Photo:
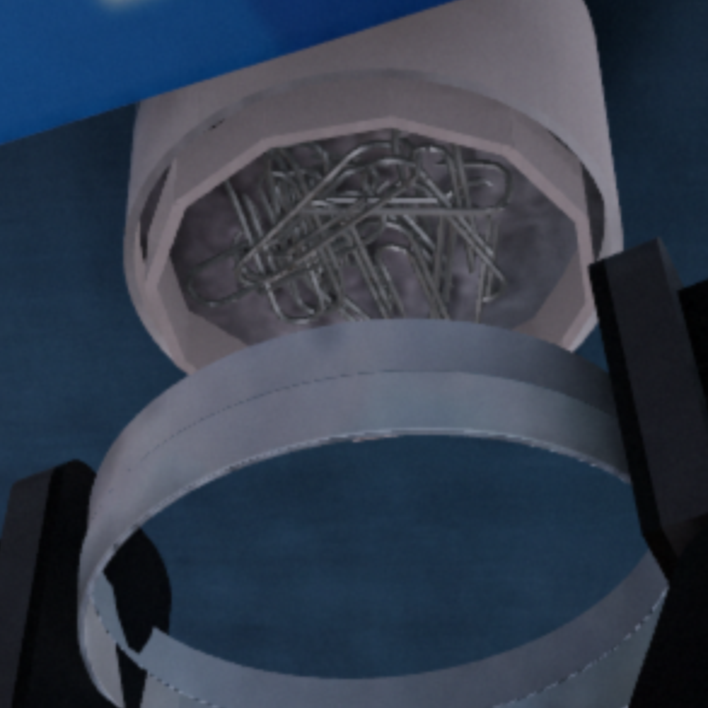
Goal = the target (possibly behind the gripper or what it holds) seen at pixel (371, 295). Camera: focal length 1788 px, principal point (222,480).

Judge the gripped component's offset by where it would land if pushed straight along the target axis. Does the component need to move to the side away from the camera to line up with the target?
Yes
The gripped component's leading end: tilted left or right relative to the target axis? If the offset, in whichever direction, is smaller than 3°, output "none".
Left
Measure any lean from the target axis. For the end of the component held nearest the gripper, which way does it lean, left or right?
right
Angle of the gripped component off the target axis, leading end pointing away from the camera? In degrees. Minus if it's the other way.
0
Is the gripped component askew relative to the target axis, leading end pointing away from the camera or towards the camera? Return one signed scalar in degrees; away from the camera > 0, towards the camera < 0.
0
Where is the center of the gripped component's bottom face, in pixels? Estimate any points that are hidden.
(377,520)
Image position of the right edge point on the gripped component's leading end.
(668,499)
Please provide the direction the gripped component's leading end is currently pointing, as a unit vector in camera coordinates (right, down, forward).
[-0.03, -0.77, 0.63]
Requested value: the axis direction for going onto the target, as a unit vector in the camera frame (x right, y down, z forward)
[0.03, -0.78, 0.63]
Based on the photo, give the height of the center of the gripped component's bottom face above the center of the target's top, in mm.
34.1
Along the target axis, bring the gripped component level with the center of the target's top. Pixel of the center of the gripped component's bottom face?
(371,276)
